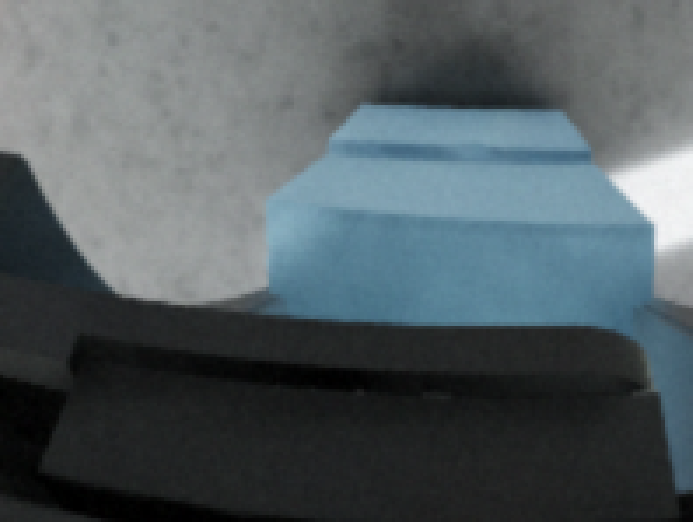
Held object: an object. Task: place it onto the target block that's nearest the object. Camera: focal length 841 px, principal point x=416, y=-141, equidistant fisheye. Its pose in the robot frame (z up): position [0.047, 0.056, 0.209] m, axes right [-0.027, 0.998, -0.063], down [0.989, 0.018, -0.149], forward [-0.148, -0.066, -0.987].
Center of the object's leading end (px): x=455, y=286
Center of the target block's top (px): x=455, y=278
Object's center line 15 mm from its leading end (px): x=455, y=306
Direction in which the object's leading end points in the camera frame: [0.06, 0.22, 0.97]
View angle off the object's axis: 16°
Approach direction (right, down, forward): [0.06, 0.15, 0.99]
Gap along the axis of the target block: 0.003 m
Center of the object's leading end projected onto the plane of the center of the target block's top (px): x=456, y=282
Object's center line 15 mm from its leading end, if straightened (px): x=454, y=311
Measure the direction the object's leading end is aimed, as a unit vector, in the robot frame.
[0.07, 0.00, -1.00]
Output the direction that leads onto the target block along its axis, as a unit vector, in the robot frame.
[0.00, 0.00, -1.00]
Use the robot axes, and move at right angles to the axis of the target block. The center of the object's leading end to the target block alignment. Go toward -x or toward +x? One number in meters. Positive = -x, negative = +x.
0.001
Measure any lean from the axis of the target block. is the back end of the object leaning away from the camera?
no
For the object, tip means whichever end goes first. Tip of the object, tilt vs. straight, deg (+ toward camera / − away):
-4°
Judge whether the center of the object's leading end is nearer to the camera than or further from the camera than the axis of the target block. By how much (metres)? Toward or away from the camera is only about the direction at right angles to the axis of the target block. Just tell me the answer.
Further, 0.001 m
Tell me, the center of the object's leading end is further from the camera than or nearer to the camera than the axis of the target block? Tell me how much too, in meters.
Further, 0.001 m
